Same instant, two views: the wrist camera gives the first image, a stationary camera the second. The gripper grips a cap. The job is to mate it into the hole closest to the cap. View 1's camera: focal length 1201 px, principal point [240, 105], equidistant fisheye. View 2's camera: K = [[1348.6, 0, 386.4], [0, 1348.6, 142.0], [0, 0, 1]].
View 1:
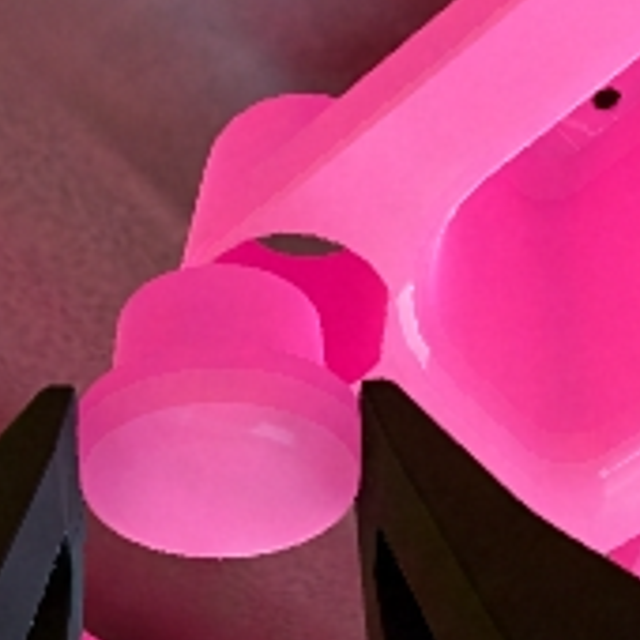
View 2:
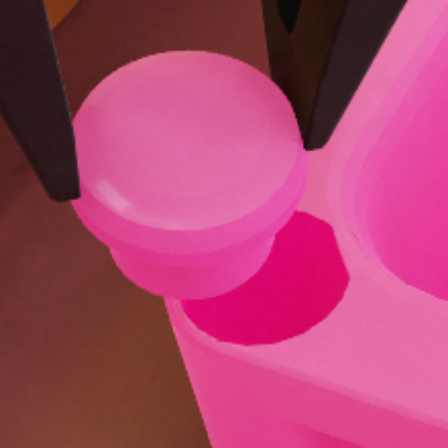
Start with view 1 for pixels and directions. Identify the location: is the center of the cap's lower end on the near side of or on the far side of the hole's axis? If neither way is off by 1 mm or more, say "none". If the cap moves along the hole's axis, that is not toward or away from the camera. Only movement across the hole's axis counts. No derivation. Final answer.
Near side
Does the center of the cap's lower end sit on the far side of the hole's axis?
No
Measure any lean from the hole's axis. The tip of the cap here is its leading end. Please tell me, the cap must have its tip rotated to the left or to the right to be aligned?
To the right.
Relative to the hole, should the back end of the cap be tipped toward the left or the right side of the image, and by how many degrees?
Toward the left side, 7 degrees
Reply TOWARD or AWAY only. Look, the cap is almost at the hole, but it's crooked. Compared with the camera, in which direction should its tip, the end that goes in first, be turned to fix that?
AWAY
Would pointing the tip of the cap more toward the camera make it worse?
Yes
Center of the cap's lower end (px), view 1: [219, 335]
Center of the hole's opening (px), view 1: [292, 319]
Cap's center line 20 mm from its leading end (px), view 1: [220, 487]
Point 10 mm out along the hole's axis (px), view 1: [287, 373]
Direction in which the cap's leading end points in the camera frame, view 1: [-0.02, -0.61, 0.79]
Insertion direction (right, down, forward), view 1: [0.09, -0.44, 0.89]
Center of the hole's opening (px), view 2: [265, 274]
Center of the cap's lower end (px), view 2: [191, 227]
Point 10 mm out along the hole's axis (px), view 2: [253, 225]
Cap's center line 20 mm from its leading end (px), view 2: [186, 136]
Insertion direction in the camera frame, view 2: [0.09, 0.71, 0.70]
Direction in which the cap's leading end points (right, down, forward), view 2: [-0.08, 0.60, 0.80]
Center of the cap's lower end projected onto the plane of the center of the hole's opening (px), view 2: [204, 270]
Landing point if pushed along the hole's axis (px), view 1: [227, 288]
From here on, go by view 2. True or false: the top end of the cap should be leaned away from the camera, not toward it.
True
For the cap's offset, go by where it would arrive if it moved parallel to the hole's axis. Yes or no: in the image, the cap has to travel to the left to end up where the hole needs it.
No
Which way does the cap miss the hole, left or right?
left
